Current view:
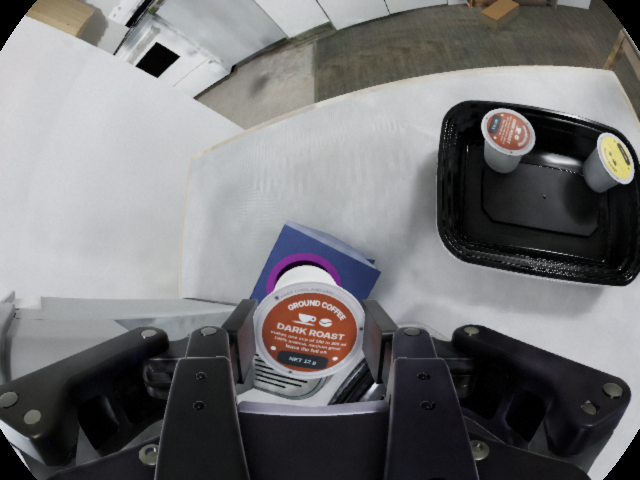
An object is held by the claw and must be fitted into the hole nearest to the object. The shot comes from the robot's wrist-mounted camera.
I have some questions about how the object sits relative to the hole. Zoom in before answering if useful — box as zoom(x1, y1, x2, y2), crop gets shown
zoom(250, 200, 400, 350)
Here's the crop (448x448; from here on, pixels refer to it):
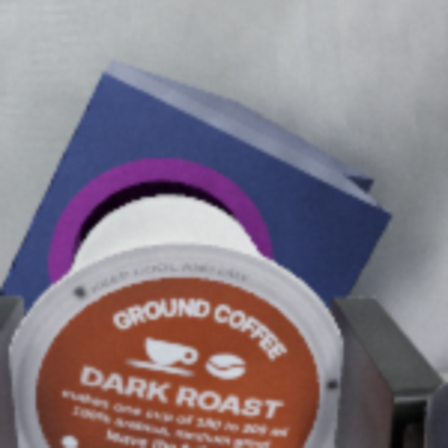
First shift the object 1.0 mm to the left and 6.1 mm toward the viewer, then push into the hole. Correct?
No. That move goes the wrong way. Tilt the object's back end 3° toward the viewer, pivoting on its leading end. Shift the object 1.0 mm to the left and 6.1 mm away from the viewer. Then guide it straight in.
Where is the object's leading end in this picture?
(167, 283)
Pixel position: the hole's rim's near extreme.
(153, 180)
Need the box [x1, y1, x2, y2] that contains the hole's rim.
[70, 180, 251, 350]
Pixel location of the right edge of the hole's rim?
(251, 260)
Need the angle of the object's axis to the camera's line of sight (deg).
23°
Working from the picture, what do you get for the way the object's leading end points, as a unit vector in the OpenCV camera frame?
[-0.09, -0.19, 0.98]
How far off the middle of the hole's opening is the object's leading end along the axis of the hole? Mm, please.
27.1 mm
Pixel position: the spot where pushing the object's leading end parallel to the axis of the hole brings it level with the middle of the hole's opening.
(163, 243)
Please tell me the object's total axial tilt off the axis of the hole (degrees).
3°
